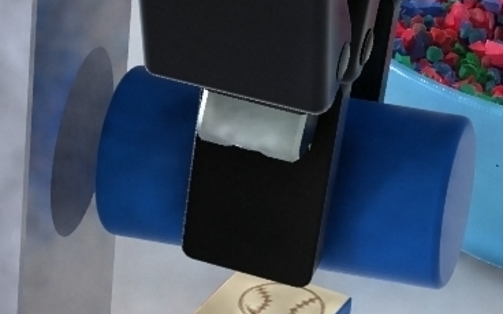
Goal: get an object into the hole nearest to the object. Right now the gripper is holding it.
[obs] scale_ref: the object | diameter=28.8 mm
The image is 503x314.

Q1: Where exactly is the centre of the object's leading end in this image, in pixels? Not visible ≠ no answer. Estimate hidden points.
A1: [122, 148]
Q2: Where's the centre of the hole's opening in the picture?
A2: [83, 141]
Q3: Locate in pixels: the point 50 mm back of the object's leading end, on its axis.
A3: [413, 196]
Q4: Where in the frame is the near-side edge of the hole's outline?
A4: [57, 136]
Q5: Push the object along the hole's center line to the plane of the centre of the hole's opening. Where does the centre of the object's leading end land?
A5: [83, 141]
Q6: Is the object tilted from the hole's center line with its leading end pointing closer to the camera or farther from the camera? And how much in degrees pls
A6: farther, 3.3°
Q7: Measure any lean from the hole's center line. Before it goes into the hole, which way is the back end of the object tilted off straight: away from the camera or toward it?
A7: The back end is tilted 3.3° toward the camera.
